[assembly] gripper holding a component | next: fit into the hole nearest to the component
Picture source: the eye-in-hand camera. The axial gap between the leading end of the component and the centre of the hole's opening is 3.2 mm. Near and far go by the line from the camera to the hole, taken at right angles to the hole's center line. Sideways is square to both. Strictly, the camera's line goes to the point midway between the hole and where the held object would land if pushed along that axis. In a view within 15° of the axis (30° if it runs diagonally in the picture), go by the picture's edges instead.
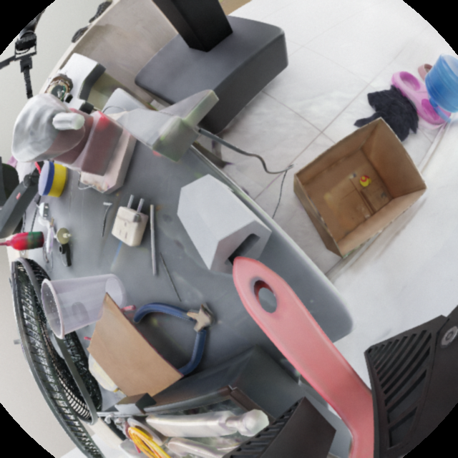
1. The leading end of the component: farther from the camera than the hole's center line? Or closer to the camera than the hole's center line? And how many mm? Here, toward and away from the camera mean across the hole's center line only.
0 mm

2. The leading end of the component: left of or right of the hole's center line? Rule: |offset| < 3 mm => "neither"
Left

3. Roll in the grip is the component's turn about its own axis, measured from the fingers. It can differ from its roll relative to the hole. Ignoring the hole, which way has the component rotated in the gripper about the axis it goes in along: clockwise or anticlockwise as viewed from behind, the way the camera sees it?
clockwise

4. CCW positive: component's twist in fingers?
-22.2°

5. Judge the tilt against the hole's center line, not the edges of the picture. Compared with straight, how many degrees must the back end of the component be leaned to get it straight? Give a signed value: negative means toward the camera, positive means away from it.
+3.8°

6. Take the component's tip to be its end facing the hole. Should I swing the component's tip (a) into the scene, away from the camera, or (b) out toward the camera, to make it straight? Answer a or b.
b

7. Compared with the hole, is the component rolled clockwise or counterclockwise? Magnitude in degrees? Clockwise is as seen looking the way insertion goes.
Clockwise, 23.0°

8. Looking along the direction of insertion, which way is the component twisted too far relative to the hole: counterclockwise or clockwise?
clockwise

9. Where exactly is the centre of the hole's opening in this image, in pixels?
(242, 250)

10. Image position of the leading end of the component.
(237, 260)

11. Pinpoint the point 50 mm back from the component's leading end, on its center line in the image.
(291, 327)

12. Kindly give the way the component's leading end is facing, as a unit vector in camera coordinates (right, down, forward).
[-0.49, -0.56, 0.67]

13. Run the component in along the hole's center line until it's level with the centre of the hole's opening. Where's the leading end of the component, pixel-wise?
(234, 256)
